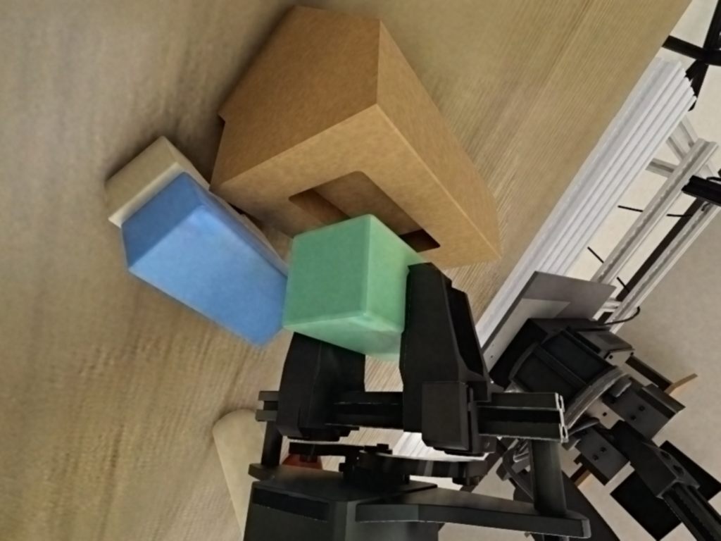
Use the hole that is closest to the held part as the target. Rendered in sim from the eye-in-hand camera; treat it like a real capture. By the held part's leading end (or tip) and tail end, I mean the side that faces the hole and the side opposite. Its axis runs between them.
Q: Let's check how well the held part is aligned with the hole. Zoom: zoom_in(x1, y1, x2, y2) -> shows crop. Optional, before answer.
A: zoom_in(170, 140, 520, 490)
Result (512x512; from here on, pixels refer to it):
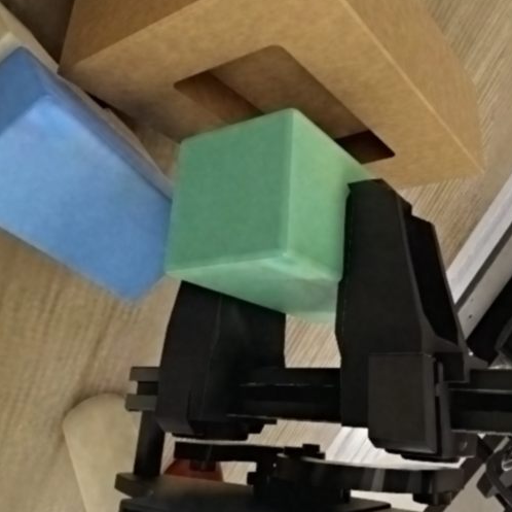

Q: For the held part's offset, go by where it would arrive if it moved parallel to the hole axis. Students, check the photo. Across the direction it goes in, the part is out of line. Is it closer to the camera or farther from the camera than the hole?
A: Closer

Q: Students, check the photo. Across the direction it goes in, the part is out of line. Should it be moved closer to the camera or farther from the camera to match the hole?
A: Farther

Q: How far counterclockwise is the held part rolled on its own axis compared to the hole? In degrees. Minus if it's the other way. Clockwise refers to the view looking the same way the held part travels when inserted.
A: -1
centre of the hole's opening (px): [295, 123]
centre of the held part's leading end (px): [307, 174]
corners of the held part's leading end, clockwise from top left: [177, 137], [292, 100], [412, 204], [316, 221]
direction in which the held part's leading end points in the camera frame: [0.05, -0.92, 0.39]
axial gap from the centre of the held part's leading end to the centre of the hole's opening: 15.4 mm
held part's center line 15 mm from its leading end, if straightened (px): [305, 234]
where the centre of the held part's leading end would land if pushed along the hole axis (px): [309, 118]
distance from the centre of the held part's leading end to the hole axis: 4.4 mm
